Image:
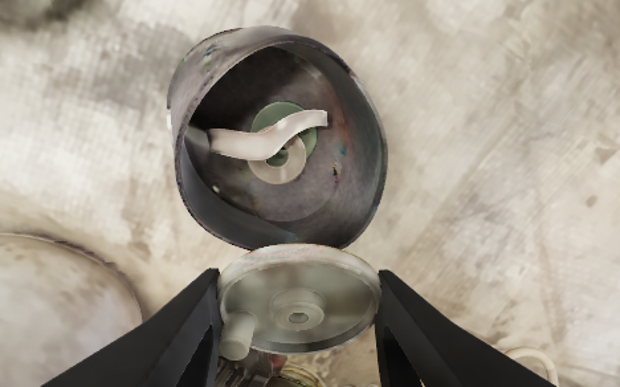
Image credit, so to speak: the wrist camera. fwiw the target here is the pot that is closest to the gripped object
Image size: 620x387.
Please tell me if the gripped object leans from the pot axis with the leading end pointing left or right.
right

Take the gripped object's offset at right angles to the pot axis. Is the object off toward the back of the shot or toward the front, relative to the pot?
Toward the back

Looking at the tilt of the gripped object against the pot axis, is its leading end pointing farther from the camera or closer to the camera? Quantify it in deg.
closer, 18°

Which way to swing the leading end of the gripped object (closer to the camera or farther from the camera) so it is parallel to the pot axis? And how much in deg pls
farther, 18°

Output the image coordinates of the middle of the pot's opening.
x=288, y=163

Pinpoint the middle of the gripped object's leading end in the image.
x=298, y=294

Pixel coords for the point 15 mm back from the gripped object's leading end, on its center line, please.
x=299, y=344

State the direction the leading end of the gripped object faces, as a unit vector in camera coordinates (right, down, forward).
[-0.04, -0.72, 0.69]

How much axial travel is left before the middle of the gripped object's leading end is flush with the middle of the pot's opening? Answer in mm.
40.1 mm

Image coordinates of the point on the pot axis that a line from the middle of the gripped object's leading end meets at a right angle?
x=292, y=214

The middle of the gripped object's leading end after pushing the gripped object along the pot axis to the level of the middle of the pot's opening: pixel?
x=293, y=229
